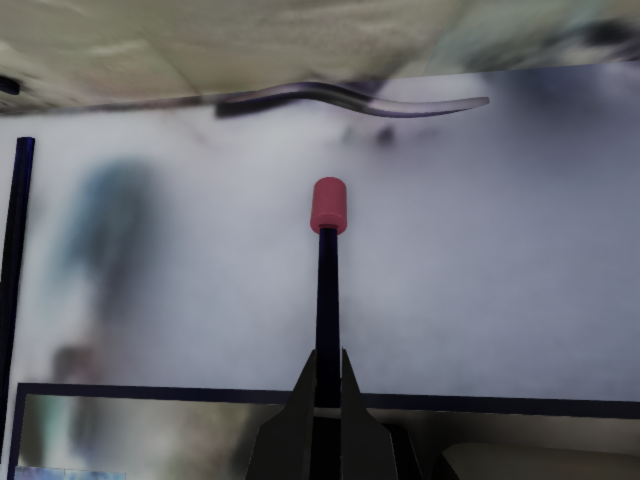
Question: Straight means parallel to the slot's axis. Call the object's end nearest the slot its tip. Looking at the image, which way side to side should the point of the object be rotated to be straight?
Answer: Right
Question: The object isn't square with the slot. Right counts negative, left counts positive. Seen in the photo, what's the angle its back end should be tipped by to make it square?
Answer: 2°
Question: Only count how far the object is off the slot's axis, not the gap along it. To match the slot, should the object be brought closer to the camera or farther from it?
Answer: Farther
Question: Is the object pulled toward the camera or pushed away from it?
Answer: pulled
